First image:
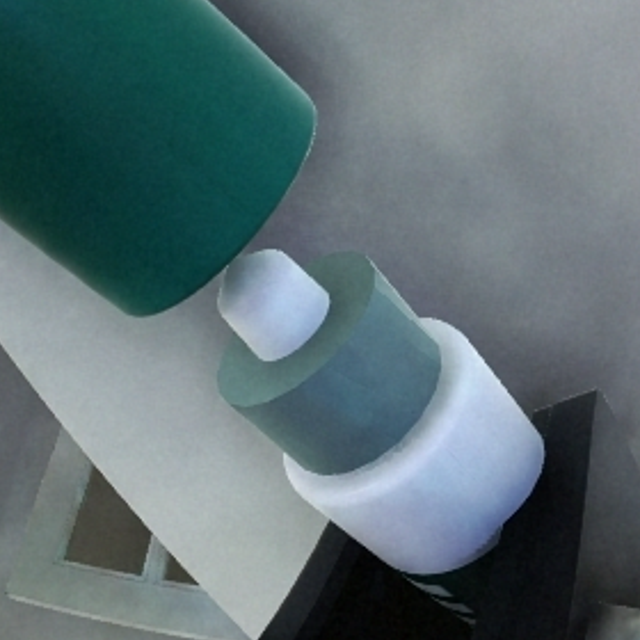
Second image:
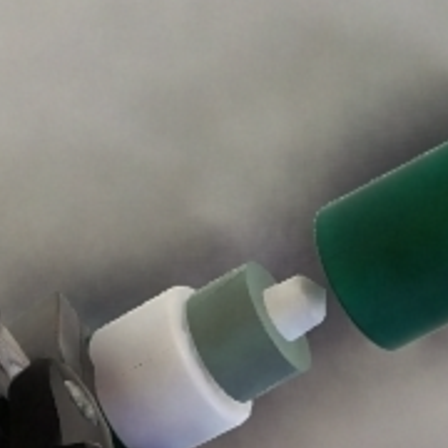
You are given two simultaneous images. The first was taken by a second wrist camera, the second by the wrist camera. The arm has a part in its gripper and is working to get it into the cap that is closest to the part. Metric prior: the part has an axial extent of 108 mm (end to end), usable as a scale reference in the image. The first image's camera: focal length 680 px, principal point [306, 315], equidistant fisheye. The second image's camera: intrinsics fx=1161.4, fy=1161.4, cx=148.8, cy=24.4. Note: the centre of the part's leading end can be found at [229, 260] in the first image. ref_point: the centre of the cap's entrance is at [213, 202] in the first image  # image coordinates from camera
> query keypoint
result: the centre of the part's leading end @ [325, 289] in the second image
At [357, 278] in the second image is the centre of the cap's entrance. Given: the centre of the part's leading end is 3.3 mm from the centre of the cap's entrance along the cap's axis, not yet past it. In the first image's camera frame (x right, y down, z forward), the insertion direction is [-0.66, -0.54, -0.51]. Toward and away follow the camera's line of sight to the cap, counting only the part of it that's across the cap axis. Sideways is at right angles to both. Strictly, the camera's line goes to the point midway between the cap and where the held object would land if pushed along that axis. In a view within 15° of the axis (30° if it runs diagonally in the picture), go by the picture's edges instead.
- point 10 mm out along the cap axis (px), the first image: [314, 288]
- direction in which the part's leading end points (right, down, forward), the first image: [-0.62, -0.65, -0.45]
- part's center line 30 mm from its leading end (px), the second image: [122, 399]
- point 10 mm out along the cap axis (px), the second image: [289, 313]
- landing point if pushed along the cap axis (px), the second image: [349, 277]
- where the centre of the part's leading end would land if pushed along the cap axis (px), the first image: [193, 230]

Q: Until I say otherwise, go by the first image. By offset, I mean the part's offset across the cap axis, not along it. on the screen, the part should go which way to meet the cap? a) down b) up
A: b

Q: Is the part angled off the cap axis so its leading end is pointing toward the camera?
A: no

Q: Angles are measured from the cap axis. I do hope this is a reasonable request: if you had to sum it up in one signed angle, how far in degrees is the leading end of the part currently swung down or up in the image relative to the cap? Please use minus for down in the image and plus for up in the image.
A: +6°

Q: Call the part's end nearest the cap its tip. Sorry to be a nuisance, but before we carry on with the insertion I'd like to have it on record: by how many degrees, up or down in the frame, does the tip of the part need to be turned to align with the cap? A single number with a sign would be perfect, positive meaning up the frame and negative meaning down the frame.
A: -6°

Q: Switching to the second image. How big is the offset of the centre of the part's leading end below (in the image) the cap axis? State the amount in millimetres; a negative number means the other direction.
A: -0.5

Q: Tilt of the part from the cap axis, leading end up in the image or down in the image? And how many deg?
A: up, 1 degree
